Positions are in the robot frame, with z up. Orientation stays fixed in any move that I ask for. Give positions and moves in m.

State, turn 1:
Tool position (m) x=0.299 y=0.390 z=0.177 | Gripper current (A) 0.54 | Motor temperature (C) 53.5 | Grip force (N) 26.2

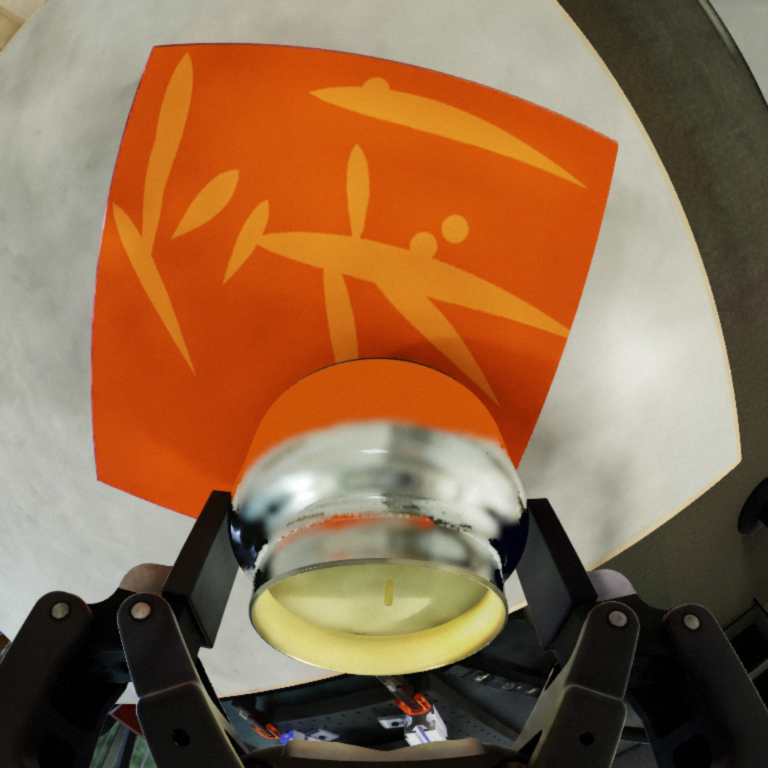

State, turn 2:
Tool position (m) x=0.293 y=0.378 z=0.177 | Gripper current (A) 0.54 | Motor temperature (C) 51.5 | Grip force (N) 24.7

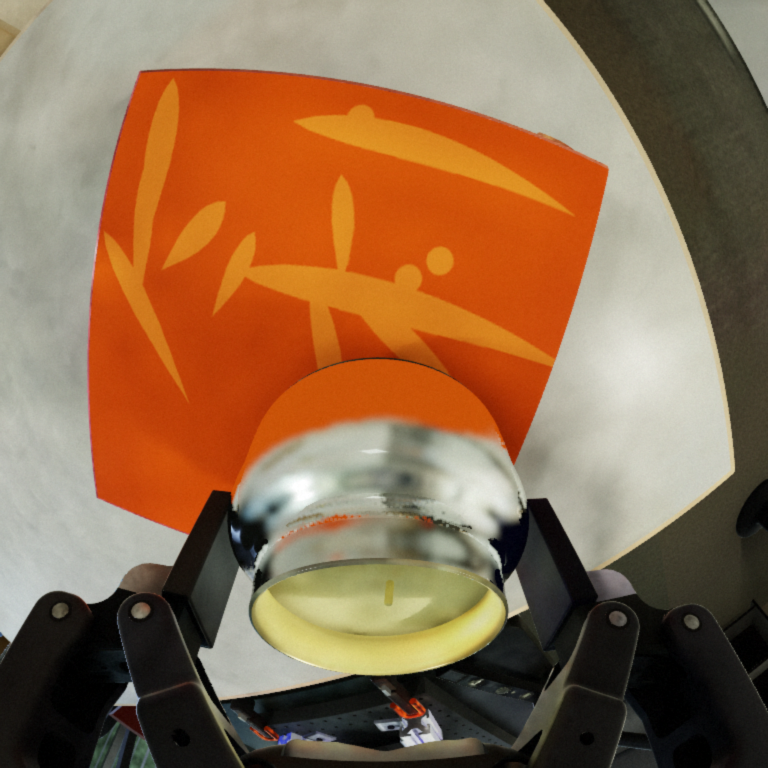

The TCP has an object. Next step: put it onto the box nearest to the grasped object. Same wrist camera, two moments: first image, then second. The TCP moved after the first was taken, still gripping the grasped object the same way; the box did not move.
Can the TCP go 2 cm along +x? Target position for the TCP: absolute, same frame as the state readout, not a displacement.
x=0.313 y=0.378 z=0.177

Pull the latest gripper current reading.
0.54 A

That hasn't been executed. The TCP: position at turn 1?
x=0.299 y=0.390 z=0.177

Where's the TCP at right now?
x=0.293 y=0.378 z=0.177
